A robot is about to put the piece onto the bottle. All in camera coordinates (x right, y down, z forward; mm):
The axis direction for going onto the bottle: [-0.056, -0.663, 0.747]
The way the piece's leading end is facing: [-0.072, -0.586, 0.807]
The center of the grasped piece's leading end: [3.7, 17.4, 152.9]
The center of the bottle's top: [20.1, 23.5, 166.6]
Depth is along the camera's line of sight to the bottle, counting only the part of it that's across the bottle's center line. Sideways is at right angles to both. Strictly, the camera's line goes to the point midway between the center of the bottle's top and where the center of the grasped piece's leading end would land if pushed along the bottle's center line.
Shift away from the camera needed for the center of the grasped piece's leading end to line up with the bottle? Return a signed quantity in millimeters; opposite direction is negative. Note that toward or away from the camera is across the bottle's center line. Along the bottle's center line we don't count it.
+15.8
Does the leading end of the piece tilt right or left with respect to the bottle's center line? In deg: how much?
1.7° left
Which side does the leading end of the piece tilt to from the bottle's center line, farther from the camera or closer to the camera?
farther
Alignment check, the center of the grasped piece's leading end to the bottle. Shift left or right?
right
